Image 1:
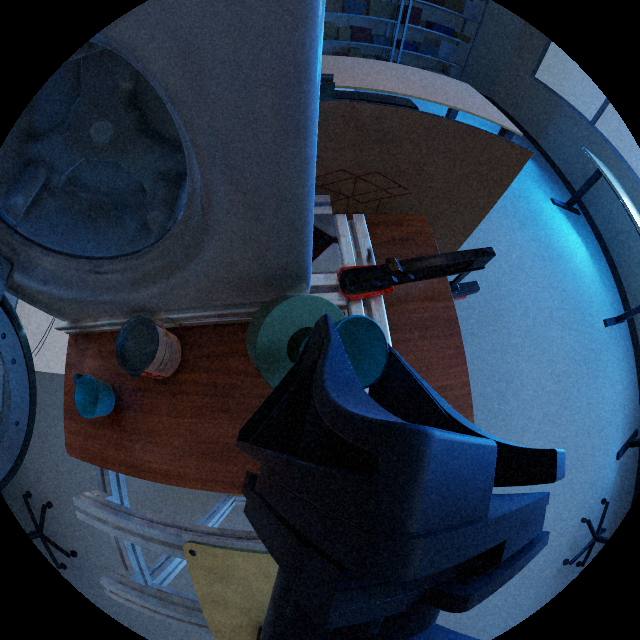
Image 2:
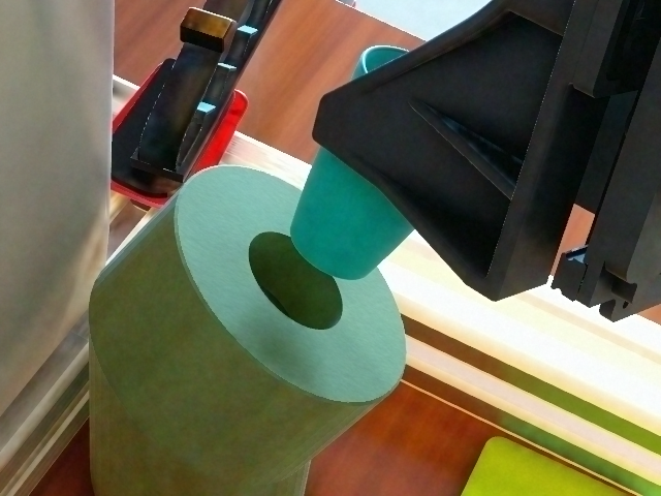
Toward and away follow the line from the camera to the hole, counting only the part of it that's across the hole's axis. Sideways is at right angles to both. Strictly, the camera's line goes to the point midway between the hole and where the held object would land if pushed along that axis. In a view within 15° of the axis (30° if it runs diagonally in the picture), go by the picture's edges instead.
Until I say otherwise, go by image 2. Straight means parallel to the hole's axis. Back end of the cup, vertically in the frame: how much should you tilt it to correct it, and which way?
12.3°, down
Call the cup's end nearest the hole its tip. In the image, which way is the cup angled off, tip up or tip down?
Tip down
